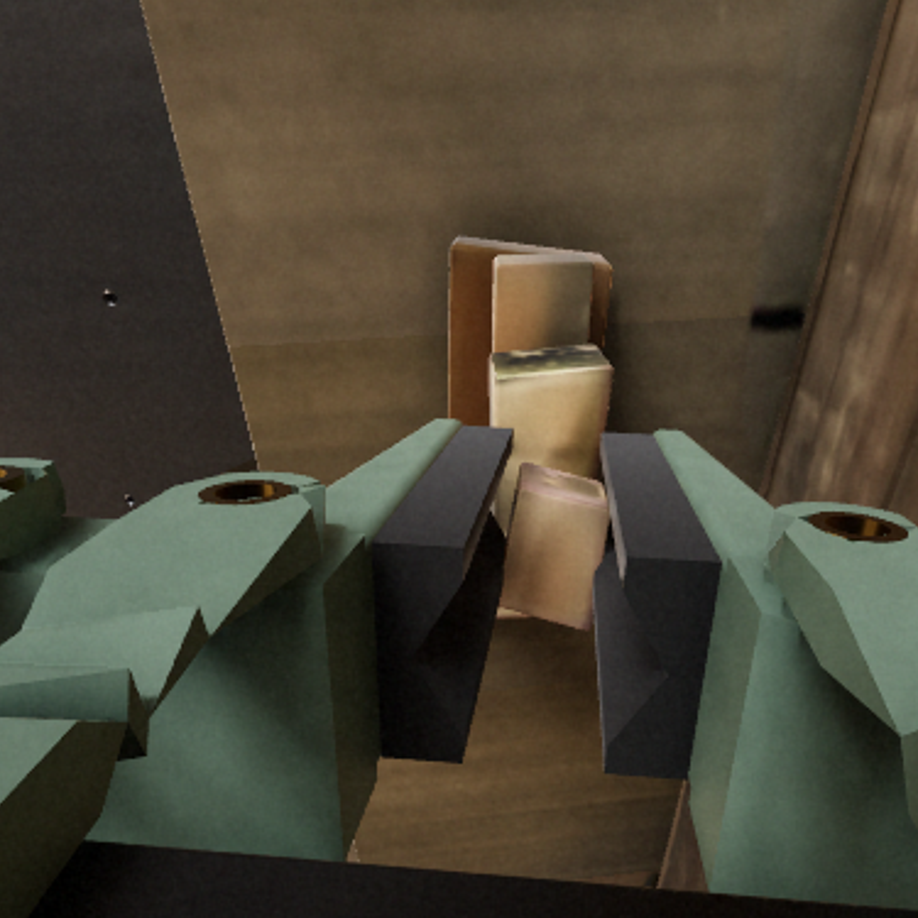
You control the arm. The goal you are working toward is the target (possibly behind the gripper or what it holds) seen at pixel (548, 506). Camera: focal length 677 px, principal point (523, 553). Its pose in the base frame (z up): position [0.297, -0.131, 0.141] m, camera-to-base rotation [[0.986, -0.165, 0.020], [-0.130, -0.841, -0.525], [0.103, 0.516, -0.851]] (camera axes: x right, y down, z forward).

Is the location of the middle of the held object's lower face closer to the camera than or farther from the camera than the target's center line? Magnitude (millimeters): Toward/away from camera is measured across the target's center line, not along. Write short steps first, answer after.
Leading end at (554, 530), target at (548, 506)
Gap along the axis ≈ 8.7 mm
Pushed straight on, it lands at (547, 505)
Its miss has a component of 0.4 px closer to the camera
Scale that way ≈ 5.18 px/mm
Offset = 0.4 / 5.18 = 0.1 mm
Final answer: closer, 0.1 mm
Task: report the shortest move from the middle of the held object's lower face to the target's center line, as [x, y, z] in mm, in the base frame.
[0.1, -0.1, 0.0]
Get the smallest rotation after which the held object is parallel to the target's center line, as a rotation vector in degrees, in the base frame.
[9, 9, 0]
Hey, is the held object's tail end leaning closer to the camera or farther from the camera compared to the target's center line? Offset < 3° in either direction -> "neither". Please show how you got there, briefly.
Leading end at (554, 530)
10 mm back along its center line: (553, 555)
If it were straight, that would be at (564, 563)
The difference has a component of 10.1 px closer to the camera
At about 5.74 px/mm, that's 10.1 / 5.74 = 1.8 mm
Its tail end leans asin(1.8 / 10) = 10° that way, so its leading end points farther from the camera
Final answer: closer
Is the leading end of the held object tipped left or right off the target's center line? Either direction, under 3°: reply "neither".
right
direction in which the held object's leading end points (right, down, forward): [0.07, -0.40, 0.92]
